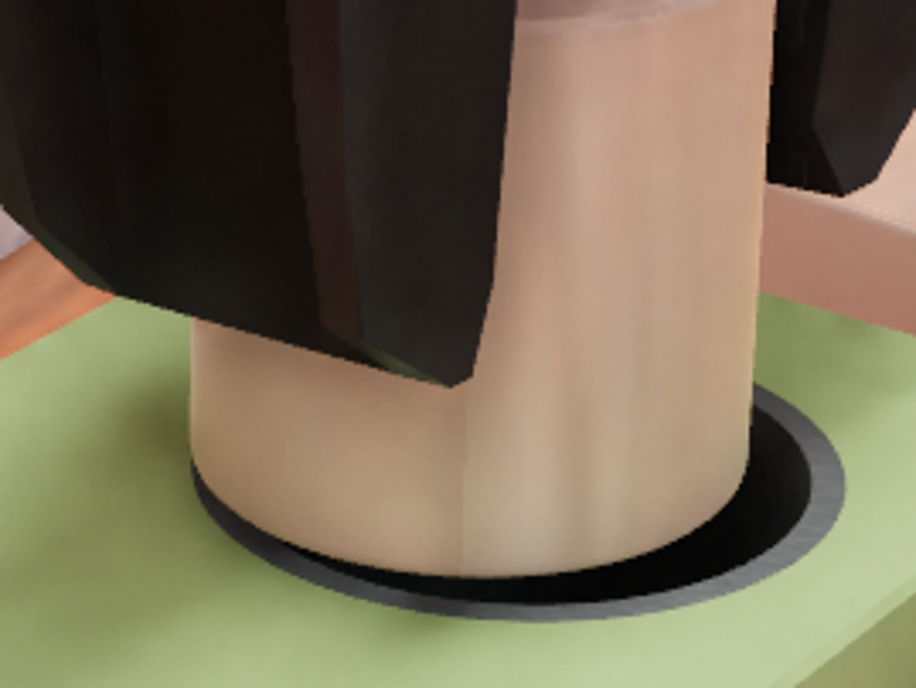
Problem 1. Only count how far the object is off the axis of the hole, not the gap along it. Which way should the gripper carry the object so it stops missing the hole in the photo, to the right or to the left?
It should carry it to the right.
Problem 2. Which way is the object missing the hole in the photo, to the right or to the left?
It's missing it to the left.
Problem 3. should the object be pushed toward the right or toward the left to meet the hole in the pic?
toward the right
